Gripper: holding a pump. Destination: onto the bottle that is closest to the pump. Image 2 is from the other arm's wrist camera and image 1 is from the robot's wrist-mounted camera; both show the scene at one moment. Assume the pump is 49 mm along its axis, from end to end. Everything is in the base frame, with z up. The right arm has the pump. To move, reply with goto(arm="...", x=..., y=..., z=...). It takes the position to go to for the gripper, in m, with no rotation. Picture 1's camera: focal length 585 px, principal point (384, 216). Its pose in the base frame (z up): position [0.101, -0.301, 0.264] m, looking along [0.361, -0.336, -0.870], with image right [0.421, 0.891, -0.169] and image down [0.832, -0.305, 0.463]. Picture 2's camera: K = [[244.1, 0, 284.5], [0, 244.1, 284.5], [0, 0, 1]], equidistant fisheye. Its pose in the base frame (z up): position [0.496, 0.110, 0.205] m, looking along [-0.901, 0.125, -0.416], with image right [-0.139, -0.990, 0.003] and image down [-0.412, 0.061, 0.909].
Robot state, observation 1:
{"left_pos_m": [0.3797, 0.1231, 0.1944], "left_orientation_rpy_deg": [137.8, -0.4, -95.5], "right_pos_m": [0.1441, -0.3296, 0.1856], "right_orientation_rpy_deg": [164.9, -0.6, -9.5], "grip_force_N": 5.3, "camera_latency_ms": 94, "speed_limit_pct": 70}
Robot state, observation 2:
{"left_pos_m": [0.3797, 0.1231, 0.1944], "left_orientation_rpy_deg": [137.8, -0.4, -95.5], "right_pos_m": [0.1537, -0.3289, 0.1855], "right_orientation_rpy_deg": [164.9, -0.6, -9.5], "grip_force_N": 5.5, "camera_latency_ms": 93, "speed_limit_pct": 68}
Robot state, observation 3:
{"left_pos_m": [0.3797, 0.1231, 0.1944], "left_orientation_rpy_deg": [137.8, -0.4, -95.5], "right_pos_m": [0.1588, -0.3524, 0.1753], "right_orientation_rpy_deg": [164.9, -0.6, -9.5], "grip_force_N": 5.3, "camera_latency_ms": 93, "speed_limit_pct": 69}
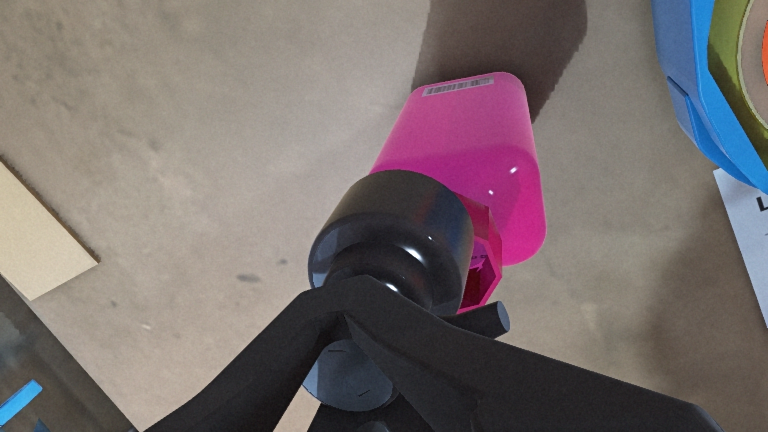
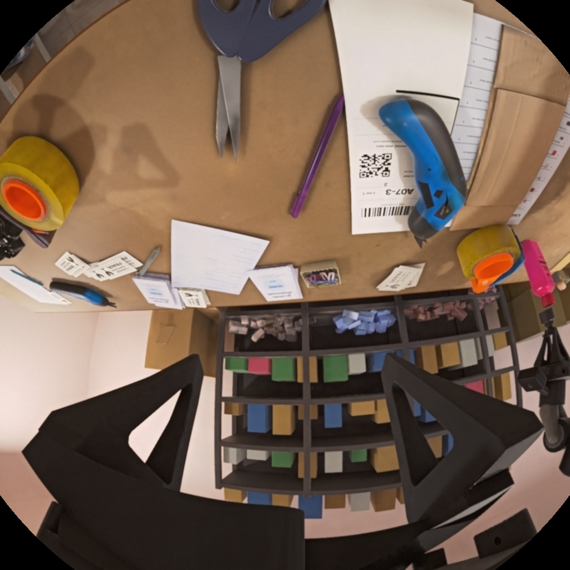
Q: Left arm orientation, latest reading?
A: [137.8, -0.4, -95.5]
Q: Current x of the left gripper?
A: 0.3797 m
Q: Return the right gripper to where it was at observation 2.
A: goto(arm="right", x=0.1537, y=-0.3289, z=0.1855)
